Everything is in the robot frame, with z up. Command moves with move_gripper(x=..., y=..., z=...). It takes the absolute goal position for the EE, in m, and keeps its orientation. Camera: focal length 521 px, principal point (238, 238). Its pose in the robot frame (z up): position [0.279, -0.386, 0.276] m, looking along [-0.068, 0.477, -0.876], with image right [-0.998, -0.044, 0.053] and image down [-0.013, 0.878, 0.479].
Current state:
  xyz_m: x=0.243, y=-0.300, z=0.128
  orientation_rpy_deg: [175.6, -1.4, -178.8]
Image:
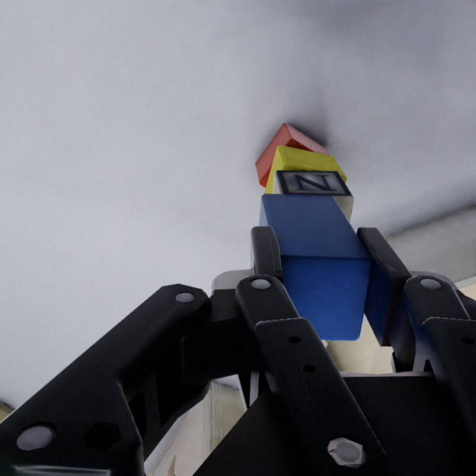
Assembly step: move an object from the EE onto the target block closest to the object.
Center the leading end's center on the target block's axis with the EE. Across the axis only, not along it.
move_gripper(x=0.234, y=-0.298, z=0.128)
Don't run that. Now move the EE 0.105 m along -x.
move_gripper(x=0.138, y=-0.300, z=0.128)
